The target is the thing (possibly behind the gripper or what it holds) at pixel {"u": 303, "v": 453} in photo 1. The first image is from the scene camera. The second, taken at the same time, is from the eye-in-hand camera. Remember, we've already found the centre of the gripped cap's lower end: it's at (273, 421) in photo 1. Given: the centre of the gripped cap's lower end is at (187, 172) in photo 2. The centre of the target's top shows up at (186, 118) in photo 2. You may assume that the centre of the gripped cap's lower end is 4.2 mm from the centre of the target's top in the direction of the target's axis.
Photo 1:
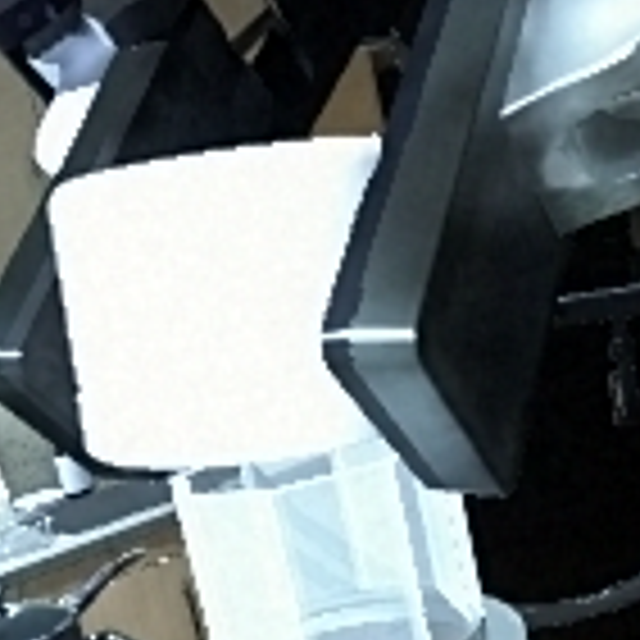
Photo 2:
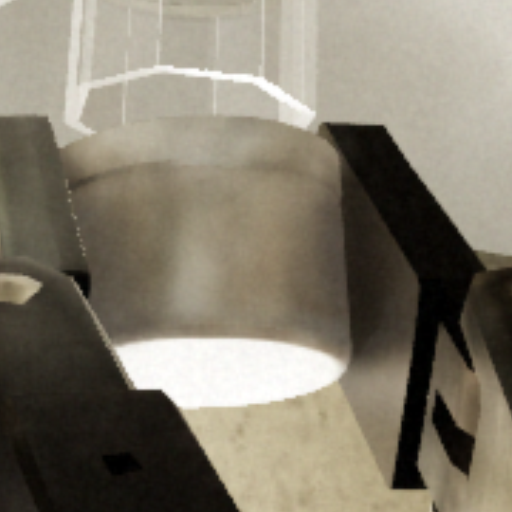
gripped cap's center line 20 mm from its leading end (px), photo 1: (241, 182)
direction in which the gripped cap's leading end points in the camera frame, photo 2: [0.00, -0.89, 0.45]
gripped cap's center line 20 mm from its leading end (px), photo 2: (199, 359)
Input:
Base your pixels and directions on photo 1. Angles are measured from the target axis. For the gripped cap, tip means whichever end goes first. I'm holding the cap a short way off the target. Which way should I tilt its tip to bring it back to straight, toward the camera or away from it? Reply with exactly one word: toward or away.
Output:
toward
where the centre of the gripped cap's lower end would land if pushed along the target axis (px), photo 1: (285, 467)
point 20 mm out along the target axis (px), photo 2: (177, 306)
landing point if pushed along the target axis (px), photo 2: (188, 135)
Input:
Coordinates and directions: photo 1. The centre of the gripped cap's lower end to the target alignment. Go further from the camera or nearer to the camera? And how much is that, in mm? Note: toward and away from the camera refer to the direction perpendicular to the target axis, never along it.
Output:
further, 4 mm
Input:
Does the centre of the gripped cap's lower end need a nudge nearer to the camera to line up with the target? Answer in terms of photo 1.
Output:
no
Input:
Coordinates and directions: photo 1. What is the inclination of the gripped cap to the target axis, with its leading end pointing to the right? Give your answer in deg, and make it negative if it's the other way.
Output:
-6
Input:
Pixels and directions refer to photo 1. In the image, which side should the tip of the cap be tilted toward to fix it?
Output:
Right
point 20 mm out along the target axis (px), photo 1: (251, 233)
